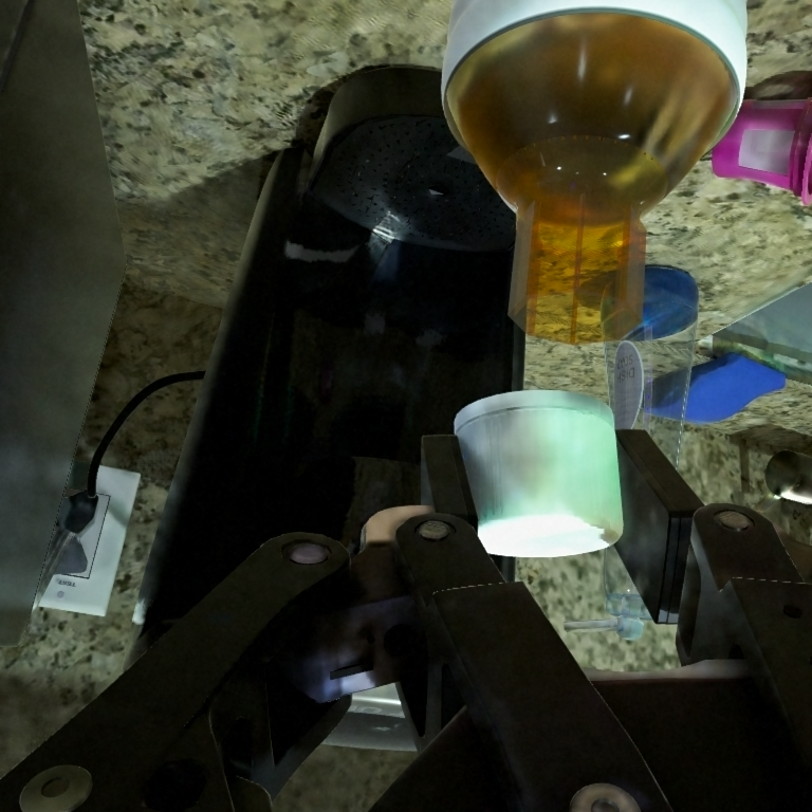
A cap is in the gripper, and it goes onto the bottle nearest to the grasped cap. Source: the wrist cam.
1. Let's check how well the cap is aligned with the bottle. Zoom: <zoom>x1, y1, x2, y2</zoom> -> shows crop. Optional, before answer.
<zoom>362, 170, 812, 620</zoom>
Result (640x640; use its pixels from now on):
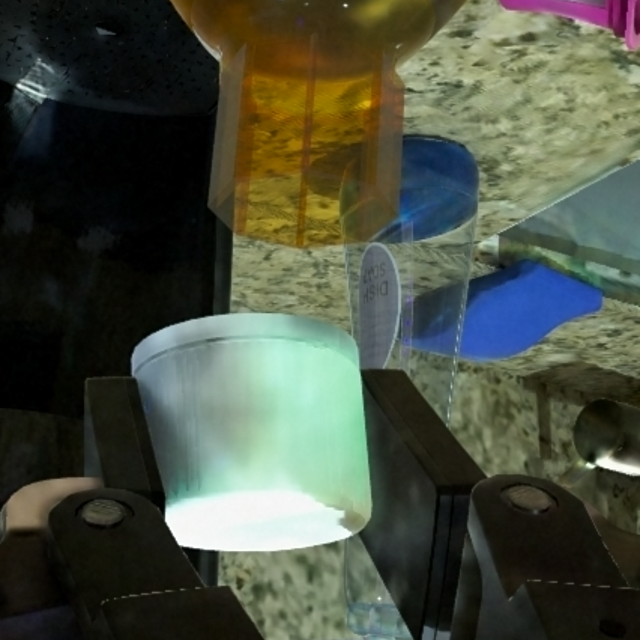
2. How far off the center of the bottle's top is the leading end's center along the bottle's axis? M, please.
0.021 m
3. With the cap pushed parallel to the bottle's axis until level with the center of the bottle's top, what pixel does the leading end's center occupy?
(255, 218)
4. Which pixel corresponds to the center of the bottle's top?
(301, 211)
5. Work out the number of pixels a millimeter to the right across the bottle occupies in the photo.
7.1
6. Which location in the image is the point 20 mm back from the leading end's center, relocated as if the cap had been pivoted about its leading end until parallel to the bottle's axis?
(230, 495)
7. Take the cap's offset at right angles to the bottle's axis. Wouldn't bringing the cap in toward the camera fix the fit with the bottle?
Yes
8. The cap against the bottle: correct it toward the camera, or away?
toward the camera
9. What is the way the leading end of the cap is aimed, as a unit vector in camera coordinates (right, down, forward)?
[0.02, -0.92, 0.39]
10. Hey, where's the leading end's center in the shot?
(242, 356)
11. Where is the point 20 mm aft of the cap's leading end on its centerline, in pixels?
(248, 493)
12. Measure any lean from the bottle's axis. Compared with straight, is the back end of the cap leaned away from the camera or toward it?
Toward the camera
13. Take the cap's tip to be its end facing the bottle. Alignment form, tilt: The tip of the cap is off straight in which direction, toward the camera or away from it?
The tip is off straight by 4° away from the camera.
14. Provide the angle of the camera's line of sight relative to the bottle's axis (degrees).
65°
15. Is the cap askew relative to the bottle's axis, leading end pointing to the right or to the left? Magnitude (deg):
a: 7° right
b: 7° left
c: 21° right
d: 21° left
b
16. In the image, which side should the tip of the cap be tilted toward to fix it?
Right
